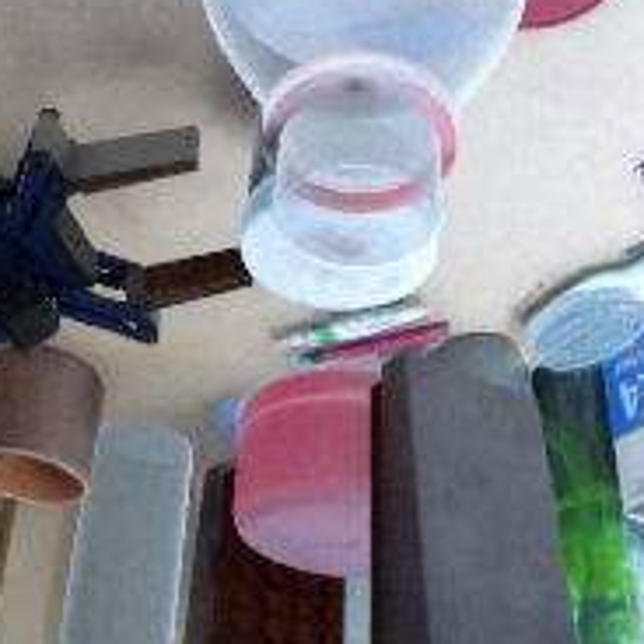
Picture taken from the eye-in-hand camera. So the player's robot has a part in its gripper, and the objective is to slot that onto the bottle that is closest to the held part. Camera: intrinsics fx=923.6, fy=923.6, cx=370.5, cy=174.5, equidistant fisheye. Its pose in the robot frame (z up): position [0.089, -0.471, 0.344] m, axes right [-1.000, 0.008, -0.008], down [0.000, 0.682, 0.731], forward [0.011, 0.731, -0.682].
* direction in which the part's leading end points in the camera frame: [0.05, -0.72, 0.69]
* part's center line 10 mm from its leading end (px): (355, 495)
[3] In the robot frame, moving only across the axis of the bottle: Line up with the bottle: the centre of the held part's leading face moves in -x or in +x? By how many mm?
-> 1 mm +x
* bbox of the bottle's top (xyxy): [272, 160, 443, 270]
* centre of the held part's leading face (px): (359, 428)
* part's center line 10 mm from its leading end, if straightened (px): (358, 495)
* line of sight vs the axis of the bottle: 49.8 degrees
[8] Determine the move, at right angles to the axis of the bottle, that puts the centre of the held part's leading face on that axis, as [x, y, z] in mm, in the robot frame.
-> [0.7, -4.4, 0.0]
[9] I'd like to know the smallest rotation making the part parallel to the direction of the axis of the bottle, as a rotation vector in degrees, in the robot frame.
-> [-1, -3, 0]
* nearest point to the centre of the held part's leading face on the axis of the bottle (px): (353, 412)
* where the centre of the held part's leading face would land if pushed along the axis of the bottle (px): (362, 237)
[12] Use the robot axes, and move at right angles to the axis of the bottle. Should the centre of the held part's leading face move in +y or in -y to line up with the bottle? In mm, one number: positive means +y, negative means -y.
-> -4
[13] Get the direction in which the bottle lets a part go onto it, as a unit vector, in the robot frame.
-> [0.00, 0.00, -1.00]
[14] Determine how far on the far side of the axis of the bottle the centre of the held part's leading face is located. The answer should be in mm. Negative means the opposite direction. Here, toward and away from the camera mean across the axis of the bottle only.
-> 4
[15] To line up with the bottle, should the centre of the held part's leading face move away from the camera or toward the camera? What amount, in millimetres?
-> 4 mm toward
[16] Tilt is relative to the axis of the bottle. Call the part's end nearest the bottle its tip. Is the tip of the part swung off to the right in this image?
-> Yes.
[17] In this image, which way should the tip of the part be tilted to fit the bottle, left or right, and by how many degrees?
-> Left, 2.6 degrees
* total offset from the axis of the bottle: 4 mm
